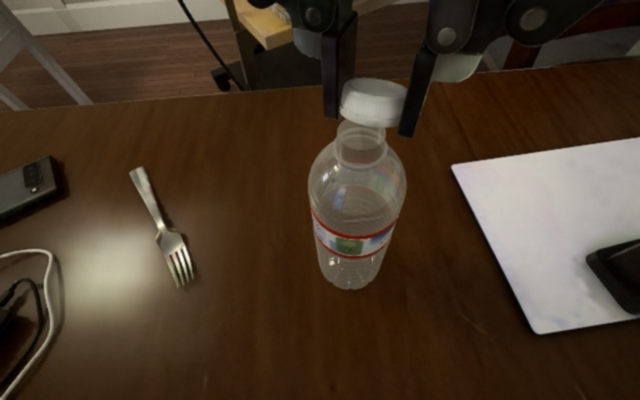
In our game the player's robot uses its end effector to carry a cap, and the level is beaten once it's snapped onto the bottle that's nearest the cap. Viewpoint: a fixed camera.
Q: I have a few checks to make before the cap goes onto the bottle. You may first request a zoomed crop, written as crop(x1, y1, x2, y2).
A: crop(270, 60, 430, 220)
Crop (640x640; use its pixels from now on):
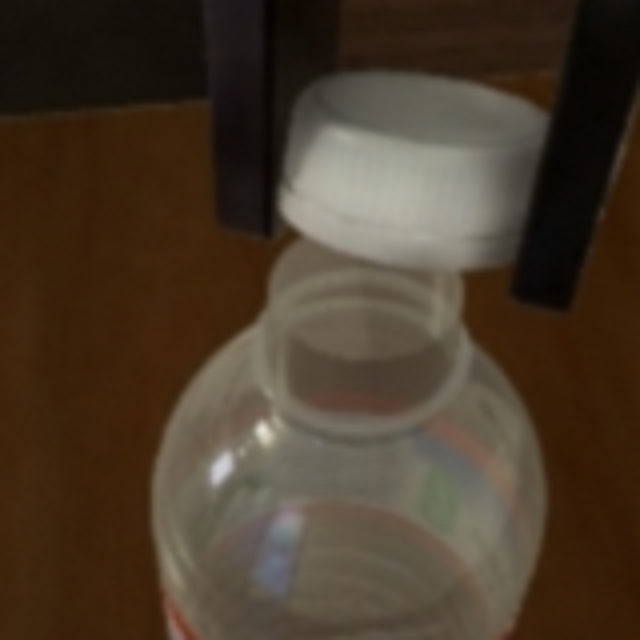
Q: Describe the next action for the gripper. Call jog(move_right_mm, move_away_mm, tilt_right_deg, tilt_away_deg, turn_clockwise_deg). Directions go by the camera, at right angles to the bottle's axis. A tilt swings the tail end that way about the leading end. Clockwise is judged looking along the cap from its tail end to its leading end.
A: jog(-3.8, 6.6, -5, -21, 0)
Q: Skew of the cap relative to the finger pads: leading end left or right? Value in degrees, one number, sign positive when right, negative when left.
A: 0
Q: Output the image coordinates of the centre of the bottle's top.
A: [365, 287]
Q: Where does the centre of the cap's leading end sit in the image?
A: [406, 216]
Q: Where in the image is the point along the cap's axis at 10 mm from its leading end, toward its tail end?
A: [425, 123]
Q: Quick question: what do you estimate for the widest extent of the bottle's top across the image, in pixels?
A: 196 px
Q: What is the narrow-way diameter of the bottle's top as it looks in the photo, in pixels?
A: 139 px
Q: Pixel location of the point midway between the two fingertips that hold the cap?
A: [413, 219]
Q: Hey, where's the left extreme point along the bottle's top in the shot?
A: [268, 279]
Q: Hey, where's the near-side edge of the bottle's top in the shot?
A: [356, 360]
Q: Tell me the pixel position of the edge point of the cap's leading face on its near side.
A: [406, 268]
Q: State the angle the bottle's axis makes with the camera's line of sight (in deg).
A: 46 deg
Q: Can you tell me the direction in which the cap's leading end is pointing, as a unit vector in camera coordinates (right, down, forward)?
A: [-0.09, 0.78, 0.62]
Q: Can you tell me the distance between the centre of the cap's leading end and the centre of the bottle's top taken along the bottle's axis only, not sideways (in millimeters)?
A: 17.4 mm
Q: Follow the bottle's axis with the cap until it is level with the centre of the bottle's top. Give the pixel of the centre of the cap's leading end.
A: [392, 328]
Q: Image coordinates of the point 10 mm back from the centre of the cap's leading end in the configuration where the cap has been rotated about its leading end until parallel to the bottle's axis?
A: [416, 139]
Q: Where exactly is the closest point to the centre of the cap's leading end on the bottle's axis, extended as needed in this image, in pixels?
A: [376, 174]
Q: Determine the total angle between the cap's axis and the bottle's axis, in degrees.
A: 21 deg
